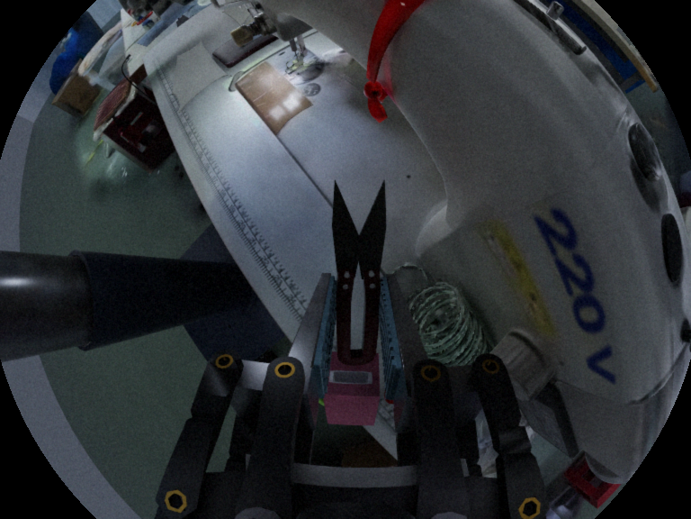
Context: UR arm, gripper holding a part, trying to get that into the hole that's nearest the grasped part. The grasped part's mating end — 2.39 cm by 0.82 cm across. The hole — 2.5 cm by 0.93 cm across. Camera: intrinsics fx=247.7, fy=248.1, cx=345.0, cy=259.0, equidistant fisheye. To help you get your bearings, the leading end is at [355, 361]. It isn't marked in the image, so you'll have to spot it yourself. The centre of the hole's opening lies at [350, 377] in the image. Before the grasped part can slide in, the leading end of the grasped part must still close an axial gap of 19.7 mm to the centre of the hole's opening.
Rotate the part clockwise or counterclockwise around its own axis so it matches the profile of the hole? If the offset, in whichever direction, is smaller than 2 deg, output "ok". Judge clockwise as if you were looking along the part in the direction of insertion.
Clockwise
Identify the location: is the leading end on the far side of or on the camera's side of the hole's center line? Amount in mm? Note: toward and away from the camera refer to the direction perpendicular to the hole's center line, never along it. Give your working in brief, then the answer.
Leading end at [355, 361], hole at [350, 377]
Gap along the axis ≈ 19.7 mm
Pushed straight in, it lands at [355, 377]
Its miss has a component of 0.2 px towards the camera
Scale that way ≈ 1.14 px/mm
Offset = 0.2 / 1.14 = 0.2 mm
=> 0.2 mm to the camera's side
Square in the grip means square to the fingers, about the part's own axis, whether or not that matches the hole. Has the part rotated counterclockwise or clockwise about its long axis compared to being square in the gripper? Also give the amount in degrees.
6 deg counterclockwise
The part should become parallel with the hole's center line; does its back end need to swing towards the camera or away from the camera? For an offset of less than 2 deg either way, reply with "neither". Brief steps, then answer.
Leading end at [355, 361]
50 mm back along its center line: [357, 298]
If it were straight, that would be at [357, 303]
The difference has a component of 4.6 px away from the camera
At about 1.19 px/mm, that's 4.6 / 1.19 = 3.9 mm
Its back end leans asin(3.9 / 50) = 4° that way, so its leading end points towards the camera
=> Towards
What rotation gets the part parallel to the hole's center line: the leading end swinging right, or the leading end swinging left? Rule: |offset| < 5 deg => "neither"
neither
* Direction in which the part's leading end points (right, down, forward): [0.00, 0.91, 0.42]
